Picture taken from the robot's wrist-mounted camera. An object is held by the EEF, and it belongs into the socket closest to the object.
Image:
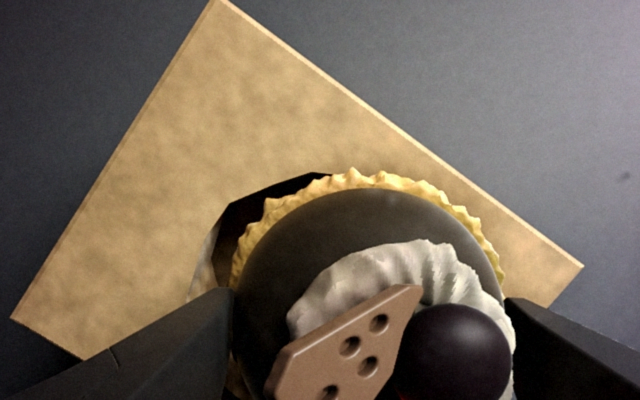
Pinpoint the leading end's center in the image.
(360, 301)
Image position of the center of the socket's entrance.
(322, 307)
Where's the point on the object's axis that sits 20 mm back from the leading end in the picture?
(370, 343)
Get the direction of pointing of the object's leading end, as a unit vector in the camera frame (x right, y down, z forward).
[-0.02, -0.22, 0.97]
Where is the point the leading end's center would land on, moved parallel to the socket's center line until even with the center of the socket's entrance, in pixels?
(359, 296)
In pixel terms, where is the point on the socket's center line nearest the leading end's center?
(322, 312)
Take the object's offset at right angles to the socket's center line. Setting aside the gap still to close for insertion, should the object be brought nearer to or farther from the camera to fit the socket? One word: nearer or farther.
farther
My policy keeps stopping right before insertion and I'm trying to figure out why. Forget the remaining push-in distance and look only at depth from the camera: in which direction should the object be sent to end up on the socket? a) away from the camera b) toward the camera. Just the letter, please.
a
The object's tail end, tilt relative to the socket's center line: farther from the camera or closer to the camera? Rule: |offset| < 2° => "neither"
neither
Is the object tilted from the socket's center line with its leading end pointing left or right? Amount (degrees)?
0.1° left
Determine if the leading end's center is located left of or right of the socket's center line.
Right
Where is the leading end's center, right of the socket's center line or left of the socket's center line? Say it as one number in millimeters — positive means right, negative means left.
9.2
